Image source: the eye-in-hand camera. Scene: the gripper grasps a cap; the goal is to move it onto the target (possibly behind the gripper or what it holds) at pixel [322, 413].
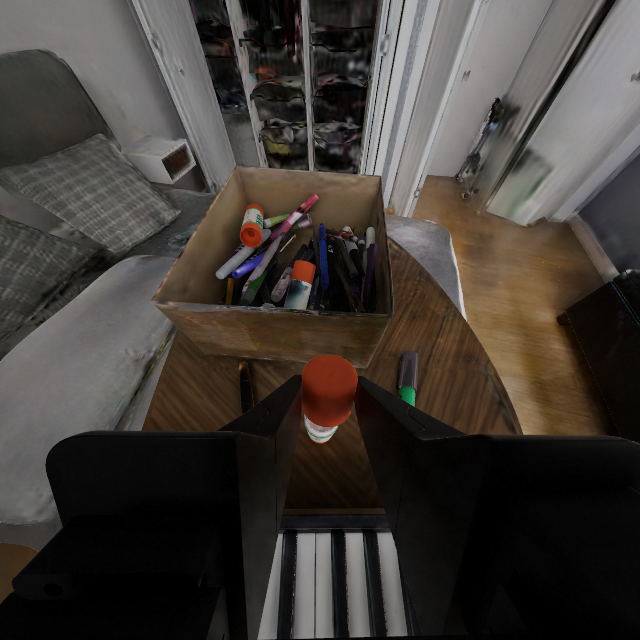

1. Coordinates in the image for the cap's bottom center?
[326, 402]

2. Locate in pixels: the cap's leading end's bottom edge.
[328, 427]

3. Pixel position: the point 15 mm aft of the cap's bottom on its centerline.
[328, 384]

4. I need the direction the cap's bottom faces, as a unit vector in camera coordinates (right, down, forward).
[-0.04, 0.80, 0.60]

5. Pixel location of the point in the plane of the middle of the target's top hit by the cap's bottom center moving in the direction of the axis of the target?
[325, 413]

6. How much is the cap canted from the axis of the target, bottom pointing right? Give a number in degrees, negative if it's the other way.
-2

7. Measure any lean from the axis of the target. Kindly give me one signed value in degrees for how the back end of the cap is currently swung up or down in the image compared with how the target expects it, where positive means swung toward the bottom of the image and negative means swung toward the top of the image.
-21°
